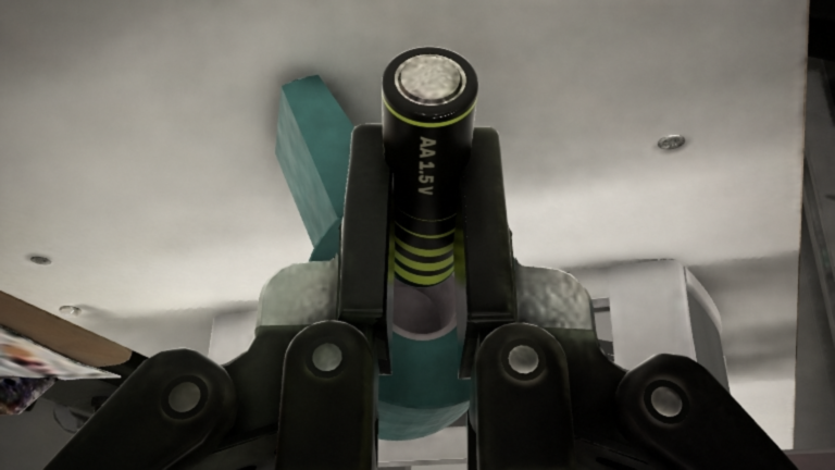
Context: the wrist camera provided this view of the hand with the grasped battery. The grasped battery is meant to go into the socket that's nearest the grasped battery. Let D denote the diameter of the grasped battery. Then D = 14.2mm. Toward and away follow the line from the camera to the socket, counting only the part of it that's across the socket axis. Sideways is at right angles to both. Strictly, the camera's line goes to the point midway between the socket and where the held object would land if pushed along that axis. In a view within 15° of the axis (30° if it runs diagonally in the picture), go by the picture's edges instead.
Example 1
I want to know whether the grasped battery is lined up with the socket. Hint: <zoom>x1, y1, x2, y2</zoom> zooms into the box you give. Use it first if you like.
<zoom>240, 80, 590, 430</zoom>
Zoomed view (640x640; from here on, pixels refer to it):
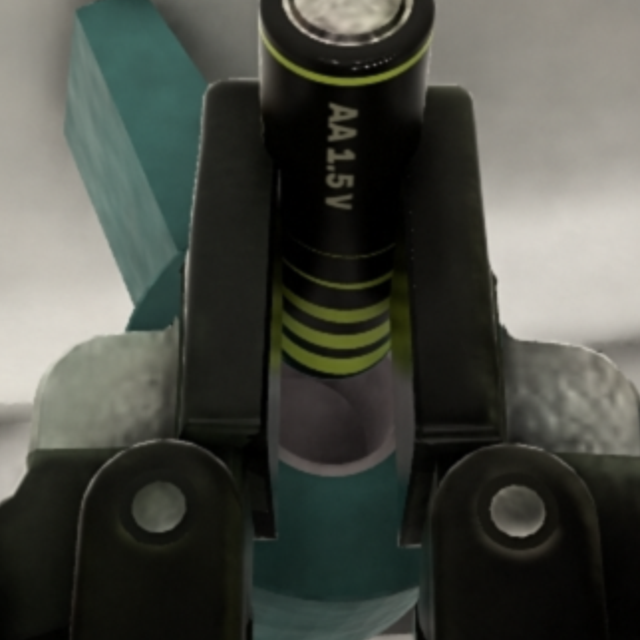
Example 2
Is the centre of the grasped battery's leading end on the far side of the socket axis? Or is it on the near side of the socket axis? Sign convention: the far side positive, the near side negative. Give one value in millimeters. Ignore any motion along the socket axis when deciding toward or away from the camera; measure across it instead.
-1
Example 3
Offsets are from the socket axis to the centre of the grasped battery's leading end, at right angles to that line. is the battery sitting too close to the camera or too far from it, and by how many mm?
too close to the camera, 1 mm
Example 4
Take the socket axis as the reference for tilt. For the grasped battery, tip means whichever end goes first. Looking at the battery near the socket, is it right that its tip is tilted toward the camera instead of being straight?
Yes
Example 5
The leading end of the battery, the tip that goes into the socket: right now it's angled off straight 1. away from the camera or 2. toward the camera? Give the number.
2
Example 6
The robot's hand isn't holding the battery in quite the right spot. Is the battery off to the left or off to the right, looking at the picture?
It's off to the left.
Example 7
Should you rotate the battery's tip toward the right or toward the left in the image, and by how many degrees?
Toward the left, 13°
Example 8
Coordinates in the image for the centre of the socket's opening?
[327, 391]
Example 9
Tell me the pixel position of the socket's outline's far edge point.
[359, 331]
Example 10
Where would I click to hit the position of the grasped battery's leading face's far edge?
[356, 285]
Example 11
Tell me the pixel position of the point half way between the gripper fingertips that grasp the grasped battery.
[336, 144]
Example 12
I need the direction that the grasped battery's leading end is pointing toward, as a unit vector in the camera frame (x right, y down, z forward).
[-0.02, 0.55, 0.83]
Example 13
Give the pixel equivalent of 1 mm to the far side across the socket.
7.7
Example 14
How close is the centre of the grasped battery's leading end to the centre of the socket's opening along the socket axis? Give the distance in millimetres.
17 mm
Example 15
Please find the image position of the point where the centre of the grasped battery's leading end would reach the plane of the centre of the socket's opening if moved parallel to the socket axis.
[301, 389]
